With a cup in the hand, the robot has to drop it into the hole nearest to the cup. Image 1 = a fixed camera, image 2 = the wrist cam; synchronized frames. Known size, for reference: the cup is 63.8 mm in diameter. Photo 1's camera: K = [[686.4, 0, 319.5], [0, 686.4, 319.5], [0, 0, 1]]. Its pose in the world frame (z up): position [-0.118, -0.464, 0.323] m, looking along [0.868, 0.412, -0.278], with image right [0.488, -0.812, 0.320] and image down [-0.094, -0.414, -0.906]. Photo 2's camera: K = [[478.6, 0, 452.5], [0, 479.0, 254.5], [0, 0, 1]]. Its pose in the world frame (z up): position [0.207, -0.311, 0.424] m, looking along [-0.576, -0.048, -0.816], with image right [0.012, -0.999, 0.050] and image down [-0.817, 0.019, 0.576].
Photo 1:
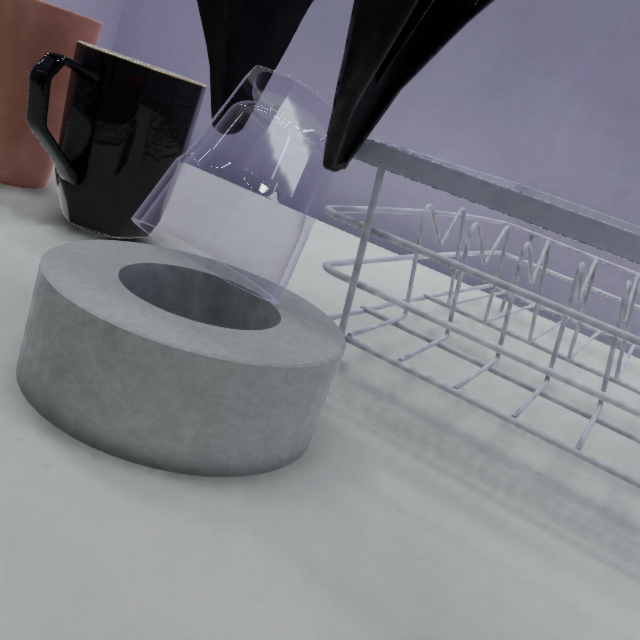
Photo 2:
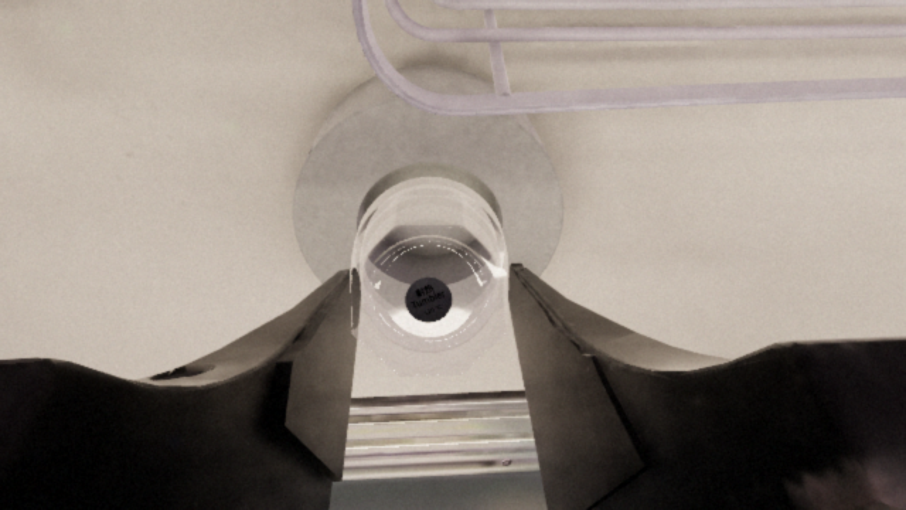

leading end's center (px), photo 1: (206, 262)
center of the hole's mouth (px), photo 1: (202, 294)
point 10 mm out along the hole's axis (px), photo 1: (209, 270)
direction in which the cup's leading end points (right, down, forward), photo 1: [-0.48, 0.87, -0.09]
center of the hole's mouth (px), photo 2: (430, 229)
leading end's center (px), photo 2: (430, 252)
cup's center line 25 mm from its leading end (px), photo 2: (430, 265)
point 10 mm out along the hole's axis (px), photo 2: (430, 242)
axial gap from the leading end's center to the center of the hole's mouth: 13 mm
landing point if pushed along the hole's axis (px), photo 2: (430, 235)
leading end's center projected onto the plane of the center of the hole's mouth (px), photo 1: (197, 294)

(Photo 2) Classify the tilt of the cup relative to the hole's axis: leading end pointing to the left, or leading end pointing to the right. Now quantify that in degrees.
0 degrees

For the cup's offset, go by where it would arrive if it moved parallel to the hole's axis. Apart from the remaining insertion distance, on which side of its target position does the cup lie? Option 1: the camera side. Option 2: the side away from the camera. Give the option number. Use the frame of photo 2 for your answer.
2

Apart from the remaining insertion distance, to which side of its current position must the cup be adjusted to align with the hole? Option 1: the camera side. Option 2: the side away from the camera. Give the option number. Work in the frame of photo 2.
1

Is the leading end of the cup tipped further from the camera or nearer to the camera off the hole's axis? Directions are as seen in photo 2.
further

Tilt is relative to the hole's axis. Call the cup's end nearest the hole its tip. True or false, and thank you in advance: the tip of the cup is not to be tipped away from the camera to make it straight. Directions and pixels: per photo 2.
True

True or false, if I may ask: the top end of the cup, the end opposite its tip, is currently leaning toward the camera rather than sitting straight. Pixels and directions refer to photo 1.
False

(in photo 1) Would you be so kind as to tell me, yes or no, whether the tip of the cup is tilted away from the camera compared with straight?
No
